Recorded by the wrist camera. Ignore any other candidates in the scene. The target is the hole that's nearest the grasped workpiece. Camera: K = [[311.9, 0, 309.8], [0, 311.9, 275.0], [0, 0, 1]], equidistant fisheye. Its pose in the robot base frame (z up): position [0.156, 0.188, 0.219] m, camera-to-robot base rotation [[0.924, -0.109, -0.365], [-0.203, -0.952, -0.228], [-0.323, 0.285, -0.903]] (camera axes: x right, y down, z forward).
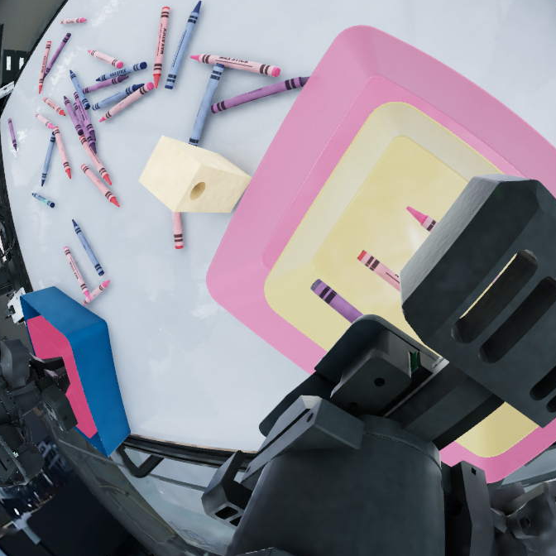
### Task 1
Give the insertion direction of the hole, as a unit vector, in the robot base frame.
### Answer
[-0.69, 0.73, 0.00]

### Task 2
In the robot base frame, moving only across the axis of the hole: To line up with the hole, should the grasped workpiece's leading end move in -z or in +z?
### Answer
+z

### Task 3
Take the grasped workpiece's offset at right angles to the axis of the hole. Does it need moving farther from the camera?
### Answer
No.

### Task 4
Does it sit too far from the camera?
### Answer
Yes.

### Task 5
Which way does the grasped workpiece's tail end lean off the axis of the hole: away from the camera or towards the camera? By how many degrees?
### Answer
Towards, 4 degrees

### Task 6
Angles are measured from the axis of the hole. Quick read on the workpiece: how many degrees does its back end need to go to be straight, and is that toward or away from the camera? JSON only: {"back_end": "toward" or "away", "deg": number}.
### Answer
{"back_end": "away", "deg": 4}

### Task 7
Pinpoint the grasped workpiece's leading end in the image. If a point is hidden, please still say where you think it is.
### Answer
(314, 283)

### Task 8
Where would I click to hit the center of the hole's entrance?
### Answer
(197, 190)

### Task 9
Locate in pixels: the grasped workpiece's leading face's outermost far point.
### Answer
(314, 284)

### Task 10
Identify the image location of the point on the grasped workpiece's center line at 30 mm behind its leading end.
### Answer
(355, 317)

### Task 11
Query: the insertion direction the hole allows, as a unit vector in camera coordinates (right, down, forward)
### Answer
[-0.78, -0.62, 0.08]

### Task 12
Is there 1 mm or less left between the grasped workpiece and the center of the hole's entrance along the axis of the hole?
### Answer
No

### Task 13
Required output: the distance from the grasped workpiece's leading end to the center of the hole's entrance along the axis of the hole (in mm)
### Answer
93 mm

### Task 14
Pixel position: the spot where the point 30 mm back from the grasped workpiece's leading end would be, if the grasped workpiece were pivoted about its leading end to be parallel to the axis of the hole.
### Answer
(355, 316)

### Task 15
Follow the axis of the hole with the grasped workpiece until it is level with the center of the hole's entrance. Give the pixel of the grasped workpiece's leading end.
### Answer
(199, 192)

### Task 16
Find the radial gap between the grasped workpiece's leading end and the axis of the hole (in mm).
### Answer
3 mm
